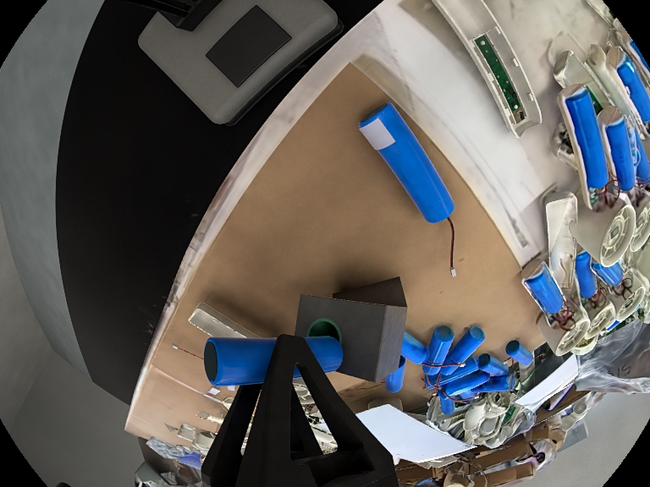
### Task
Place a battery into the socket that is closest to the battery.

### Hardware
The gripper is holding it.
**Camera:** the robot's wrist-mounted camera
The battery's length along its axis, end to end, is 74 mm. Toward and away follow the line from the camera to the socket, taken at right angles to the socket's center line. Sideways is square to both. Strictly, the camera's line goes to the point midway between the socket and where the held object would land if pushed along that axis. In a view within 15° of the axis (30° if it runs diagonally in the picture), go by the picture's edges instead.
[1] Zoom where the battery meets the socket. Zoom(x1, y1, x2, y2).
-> zoom(200, 260, 390, 450)
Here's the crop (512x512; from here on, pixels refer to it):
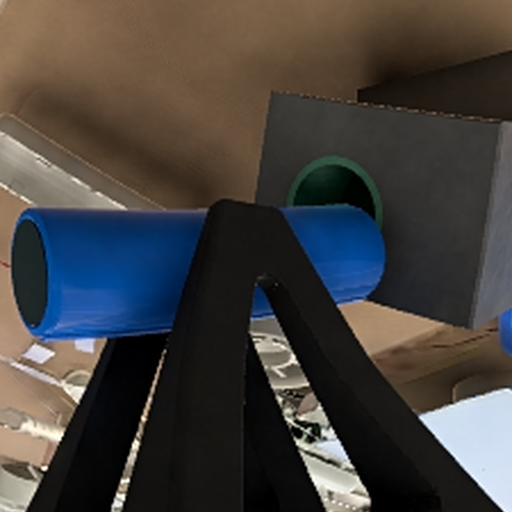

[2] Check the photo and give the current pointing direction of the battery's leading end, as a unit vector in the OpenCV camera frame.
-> [0.72, 0.21, 0.67]

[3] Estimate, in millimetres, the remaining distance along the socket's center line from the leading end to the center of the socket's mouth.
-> 1.8 mm

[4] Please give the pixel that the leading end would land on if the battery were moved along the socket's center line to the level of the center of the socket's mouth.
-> (356, 252)

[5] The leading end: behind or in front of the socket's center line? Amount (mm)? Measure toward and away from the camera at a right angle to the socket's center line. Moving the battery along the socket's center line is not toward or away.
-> 4.9 mm in front

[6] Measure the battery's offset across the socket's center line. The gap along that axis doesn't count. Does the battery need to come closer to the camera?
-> No.

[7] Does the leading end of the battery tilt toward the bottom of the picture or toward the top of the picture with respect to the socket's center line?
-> down

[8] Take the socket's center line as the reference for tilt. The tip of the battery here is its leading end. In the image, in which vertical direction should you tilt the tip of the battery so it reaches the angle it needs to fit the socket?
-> Up

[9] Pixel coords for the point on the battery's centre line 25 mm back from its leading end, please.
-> (264, 263)

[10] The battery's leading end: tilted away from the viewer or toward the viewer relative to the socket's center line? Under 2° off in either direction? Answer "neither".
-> toward

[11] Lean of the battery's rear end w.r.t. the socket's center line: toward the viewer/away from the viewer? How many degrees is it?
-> 11° away

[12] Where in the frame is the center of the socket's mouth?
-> (332, 214)

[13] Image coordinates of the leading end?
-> (351, 253)
